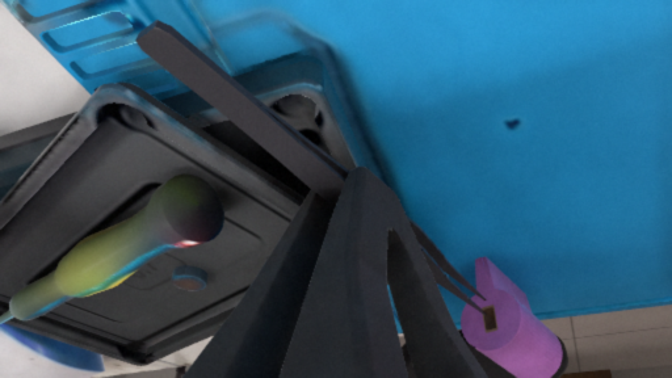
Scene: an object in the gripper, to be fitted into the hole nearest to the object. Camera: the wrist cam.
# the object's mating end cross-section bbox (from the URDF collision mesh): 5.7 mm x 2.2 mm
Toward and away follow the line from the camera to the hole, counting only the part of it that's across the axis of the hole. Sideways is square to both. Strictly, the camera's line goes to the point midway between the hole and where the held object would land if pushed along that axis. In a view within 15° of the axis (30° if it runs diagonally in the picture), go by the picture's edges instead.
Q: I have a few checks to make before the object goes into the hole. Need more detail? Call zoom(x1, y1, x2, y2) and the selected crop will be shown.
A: zoom(420, 220, 560, 360)
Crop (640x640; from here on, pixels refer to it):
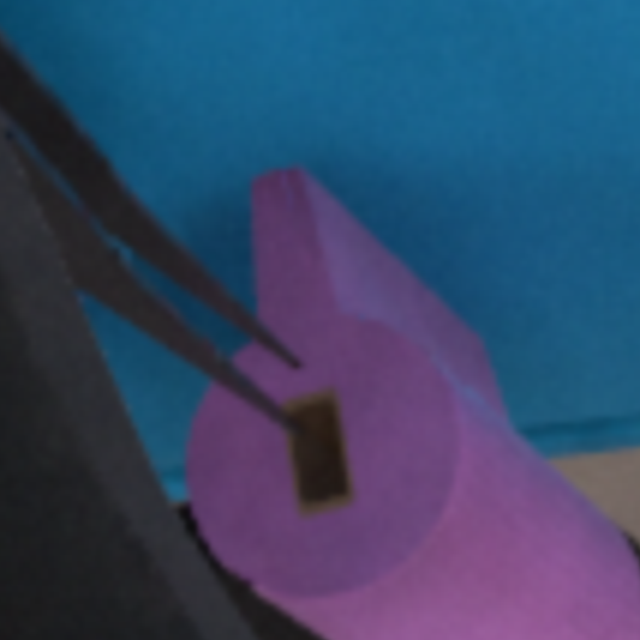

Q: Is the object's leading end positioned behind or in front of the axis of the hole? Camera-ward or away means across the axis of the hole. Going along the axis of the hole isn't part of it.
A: Behind

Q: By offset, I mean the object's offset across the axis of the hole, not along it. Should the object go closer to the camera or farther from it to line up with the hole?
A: Closer

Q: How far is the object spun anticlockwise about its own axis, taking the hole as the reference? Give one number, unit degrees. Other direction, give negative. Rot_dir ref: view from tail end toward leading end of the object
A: -8

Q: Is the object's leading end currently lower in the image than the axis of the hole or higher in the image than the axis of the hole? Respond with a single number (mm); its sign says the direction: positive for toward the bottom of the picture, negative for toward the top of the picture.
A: -1.9

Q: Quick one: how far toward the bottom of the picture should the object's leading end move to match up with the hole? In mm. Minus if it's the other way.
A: +1.9

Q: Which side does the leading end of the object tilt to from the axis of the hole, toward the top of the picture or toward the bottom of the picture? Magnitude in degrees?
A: 0°

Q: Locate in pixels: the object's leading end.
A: [299, 399]

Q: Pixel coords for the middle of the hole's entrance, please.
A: [317, 451]

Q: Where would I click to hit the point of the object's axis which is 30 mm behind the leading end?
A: [79, 222]

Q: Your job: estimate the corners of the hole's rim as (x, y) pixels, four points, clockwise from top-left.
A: [286, 410], [333, 397], [349, 494], [301, 506]

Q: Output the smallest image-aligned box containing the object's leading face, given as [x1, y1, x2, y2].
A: [292, 361, 306, 438]

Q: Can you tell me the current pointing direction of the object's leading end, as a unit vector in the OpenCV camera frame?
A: [0.61, 0.49, 0.62]

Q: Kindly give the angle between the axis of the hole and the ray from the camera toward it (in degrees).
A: 32°

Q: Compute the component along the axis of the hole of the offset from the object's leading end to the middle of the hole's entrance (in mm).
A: 2.5 mm

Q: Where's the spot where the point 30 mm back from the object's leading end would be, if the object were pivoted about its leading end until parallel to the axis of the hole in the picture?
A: [75, 213]
